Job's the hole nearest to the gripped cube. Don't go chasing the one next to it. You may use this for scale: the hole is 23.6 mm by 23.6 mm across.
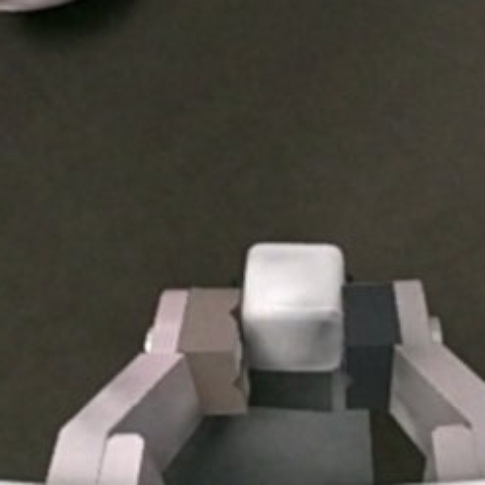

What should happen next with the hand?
Tilt the gripped cube's back end 8.3° to the right, pivoting on its leading end. Then guide it straight in.

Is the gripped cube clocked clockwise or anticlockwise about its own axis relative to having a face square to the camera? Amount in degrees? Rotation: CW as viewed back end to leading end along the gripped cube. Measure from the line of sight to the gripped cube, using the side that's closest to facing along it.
clockwise, 0.6°
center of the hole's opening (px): (289, 363)
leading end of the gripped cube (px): (294, 337)
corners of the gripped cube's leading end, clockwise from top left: (253, 303), (336, 304), (339, 374), (248, 373)
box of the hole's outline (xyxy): [232, 315, 343, 413]
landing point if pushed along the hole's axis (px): (286, 368)
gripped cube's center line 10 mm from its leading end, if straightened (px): (301, 307)
